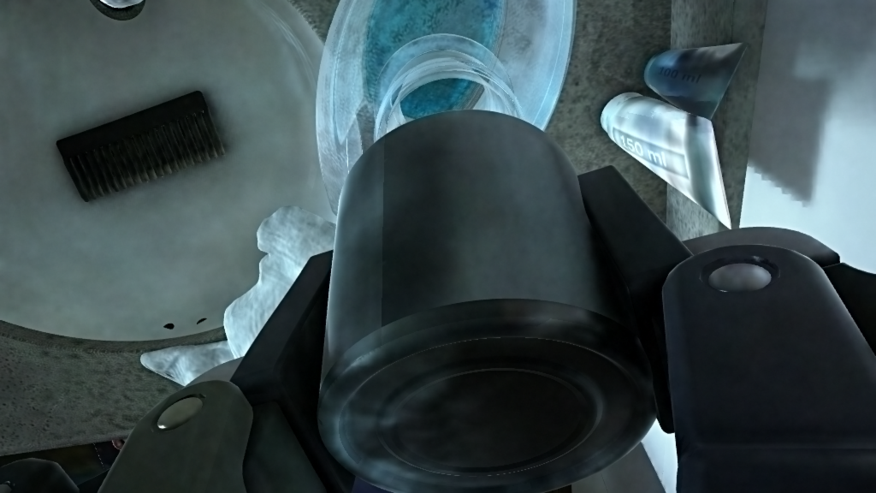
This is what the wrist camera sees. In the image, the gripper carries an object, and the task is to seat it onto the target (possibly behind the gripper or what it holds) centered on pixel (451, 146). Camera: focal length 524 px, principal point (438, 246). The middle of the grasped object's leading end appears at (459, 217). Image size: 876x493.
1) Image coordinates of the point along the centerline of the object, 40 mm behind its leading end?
(486, 418)

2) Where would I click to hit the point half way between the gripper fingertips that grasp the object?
(475, 261)

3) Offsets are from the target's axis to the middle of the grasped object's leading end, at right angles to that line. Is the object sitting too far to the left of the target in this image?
Yes

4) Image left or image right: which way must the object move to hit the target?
Image right

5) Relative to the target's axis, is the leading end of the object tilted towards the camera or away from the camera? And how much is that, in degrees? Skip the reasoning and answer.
towards, 13.7 deg

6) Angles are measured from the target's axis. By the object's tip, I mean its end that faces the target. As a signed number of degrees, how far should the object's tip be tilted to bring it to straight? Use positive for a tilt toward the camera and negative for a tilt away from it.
-13.7°

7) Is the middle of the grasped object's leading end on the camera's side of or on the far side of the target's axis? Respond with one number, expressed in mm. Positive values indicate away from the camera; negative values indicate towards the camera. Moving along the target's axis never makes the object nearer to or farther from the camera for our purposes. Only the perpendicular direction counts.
3.3

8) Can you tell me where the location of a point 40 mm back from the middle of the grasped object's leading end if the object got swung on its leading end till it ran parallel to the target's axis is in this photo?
(484, 363)

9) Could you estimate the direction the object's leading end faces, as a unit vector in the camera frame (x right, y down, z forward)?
[-0.05, -0.65, 0.76]

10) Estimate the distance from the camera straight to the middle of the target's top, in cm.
12.4 cm

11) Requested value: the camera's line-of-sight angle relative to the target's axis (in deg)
16.6 deg

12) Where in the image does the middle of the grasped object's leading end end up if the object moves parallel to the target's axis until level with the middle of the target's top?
(450, 160)
